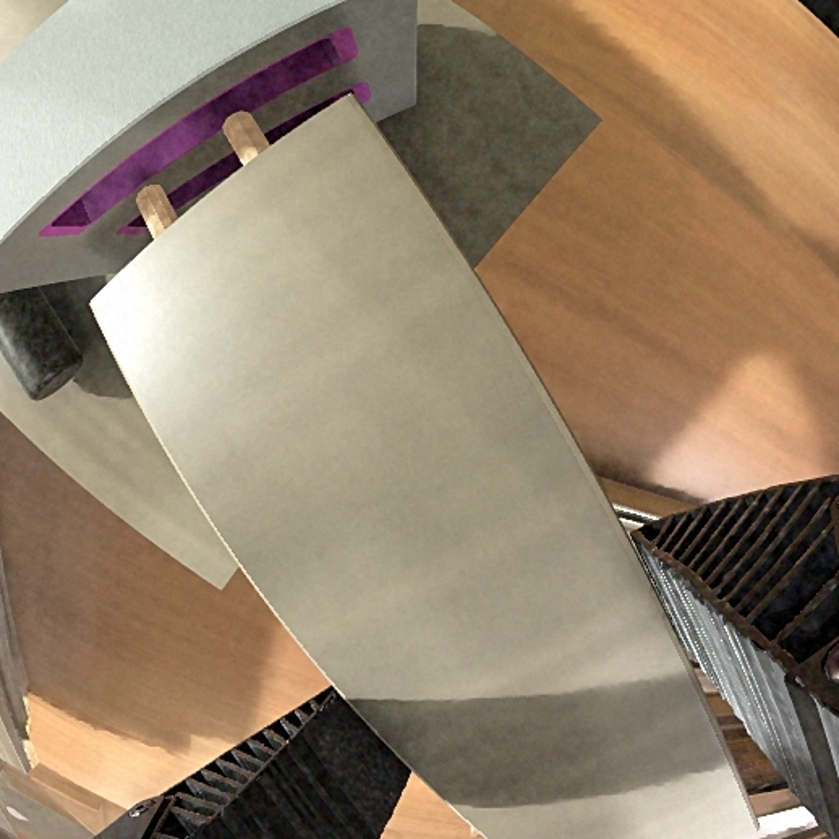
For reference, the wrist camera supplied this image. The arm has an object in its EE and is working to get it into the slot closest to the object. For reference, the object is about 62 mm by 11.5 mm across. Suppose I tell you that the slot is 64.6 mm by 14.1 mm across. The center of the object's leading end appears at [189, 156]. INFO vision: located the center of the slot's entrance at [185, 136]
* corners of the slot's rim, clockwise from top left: [48, 226], [330, 35], [342, 62], [87, 226]
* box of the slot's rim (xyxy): [48, 35, 342, 226]
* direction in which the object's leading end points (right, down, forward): [-0.53, -0.85, -0.08]
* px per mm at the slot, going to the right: 5.3
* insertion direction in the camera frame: [-0.43, -0.86, -0.29]
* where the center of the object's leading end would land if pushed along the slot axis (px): [181, 138]

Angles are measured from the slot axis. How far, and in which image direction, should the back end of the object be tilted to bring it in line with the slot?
3° to the left

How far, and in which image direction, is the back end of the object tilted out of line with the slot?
3° to the right

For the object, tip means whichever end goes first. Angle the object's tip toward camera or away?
toward
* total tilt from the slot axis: 13°
